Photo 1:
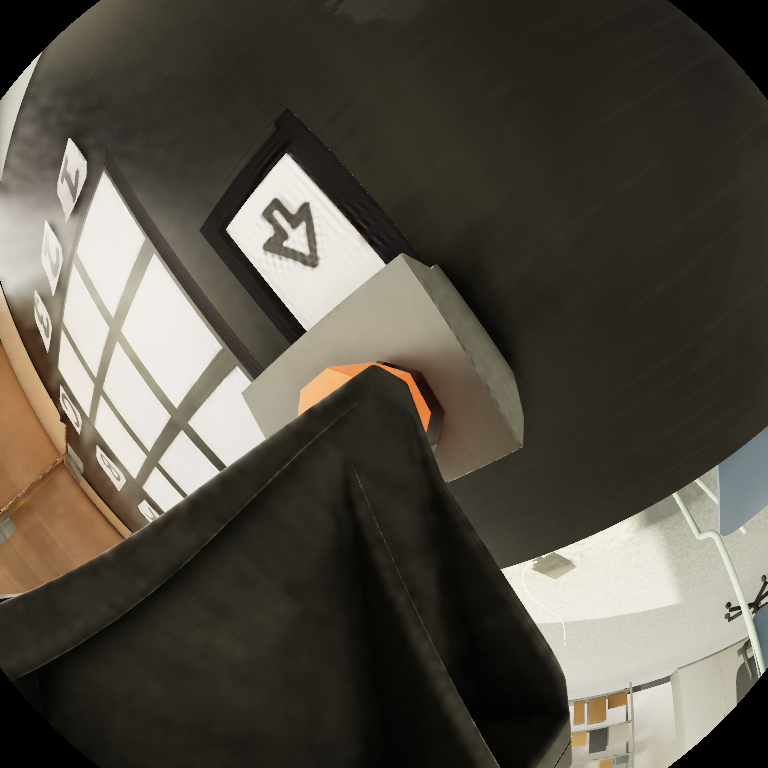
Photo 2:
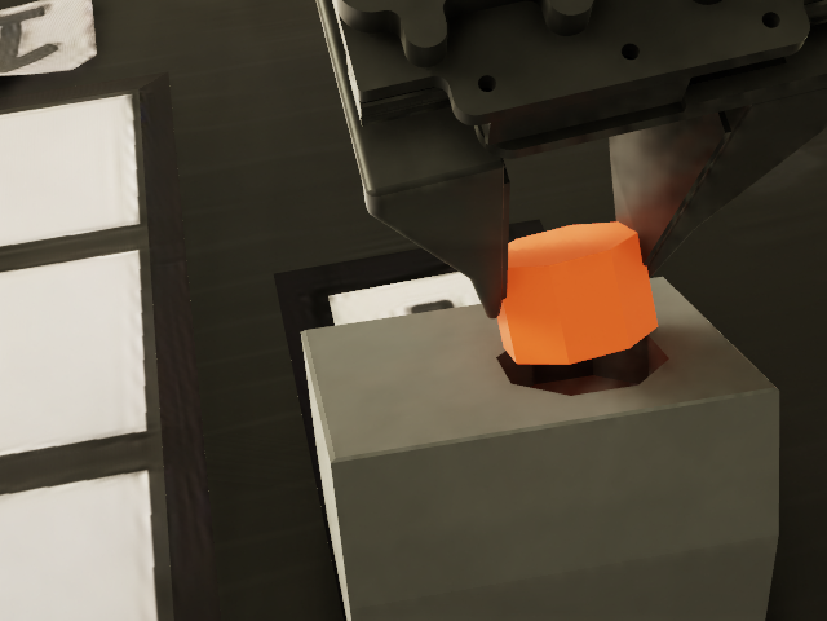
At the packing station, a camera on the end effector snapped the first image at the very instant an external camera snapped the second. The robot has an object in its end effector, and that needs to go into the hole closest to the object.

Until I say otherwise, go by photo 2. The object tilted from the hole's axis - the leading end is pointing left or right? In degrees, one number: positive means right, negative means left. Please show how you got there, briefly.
Leading end at (579, 338)
10 mm back along its center line: (570, 291)
If it were straight, that would be at (577, 292)
The difference has a component of 7.0 px left
At about 5.05 px/mm, that's 7.0 / 5.05 = 1.4 mm
Its tail end leans asin(1.4 / 10) = 8° that way, so its leading end points right
Final answer: 8
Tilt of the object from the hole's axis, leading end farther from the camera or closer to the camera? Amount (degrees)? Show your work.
If it were straight, the object would be seen about 67° from end-on
It's seen about 73° from end-on
Its tail end leans 73 - 67 = 6° farther from the camera, so its leading end points closer to the camera
Final answer: 6° closer
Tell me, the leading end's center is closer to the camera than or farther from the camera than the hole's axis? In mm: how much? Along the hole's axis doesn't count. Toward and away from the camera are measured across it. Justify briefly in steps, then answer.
Photo 2: leading end at (579, 338), hole at (581, 358)
Photo 1: leading end at (382, 415), hole at (389, 417)
Let g be the gap along the axis, d the offset away from photo 2's camera, and s the offset to the right in photo 2
s ≈ -0.1 mm
In photo 2 it looks 4.0 mm out along the axis: 0.91 g + 0.41 d = 4.0
In photo 1 it looks -1.5 mm across the axis (down is positive): -0.95 d + 0.32 s = -1.5
Solving: g = 3.7 mm, d = 1.5 mm
Final answer: 1.5 mm farther
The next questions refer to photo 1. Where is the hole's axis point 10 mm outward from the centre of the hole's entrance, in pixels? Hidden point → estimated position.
(375, 426)
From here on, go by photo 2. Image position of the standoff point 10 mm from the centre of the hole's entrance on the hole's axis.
(578, 312)
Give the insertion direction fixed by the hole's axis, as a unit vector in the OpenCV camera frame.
[0.10, 0.93, 0.37]
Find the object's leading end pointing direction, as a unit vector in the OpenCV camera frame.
[0.22, 0.94, 0.25]
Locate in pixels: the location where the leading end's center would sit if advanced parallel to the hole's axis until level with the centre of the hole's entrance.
(580, 355)
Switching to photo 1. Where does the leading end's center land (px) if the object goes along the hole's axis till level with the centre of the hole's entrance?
(387, 412)
